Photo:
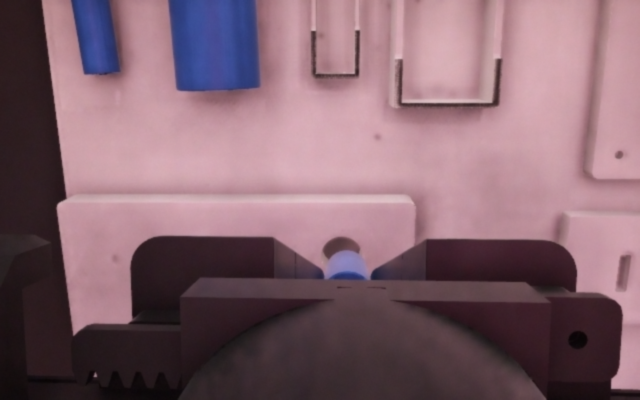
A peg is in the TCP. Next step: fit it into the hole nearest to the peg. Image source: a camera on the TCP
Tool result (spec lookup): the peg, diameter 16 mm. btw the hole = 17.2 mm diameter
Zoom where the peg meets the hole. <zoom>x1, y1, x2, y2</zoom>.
<zoom>270, 190, 410, 330</zoom>
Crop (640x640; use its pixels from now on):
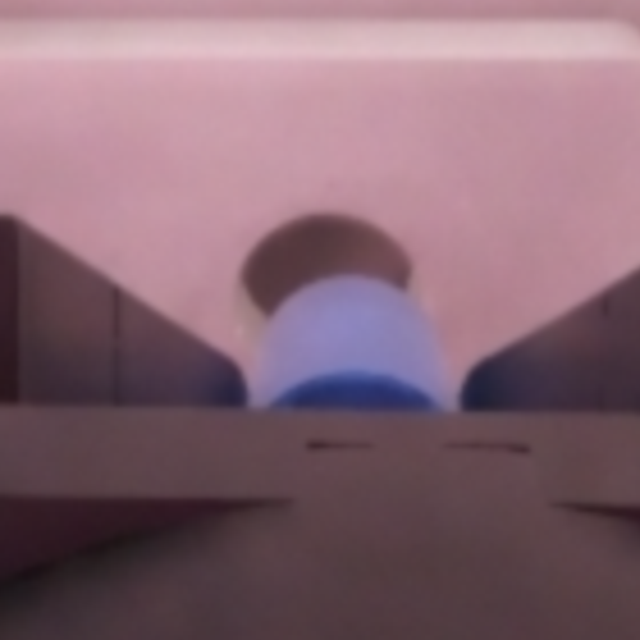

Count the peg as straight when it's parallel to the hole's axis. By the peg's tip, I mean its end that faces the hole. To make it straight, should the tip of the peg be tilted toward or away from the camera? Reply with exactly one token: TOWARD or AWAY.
TOWARD

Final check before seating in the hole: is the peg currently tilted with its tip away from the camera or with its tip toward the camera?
It is tilted with its tip 12.4° away from the camera.

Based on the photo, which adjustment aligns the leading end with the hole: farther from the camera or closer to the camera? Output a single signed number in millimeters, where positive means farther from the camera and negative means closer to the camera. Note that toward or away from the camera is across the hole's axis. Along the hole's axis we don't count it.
+1

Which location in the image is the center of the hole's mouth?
(327, 303)

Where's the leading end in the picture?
(350, 368)

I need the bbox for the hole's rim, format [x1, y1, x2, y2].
[234, 215, 419, 391]

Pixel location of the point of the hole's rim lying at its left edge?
(233, 307)

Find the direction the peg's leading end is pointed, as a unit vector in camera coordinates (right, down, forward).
[0.04, -0.03, 1.00]

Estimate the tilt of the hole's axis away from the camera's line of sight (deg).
20.2

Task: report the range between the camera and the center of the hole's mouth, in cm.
22.7 cm

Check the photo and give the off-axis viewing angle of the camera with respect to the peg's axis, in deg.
9.4

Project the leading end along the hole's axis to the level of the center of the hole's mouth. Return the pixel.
(345, 288)
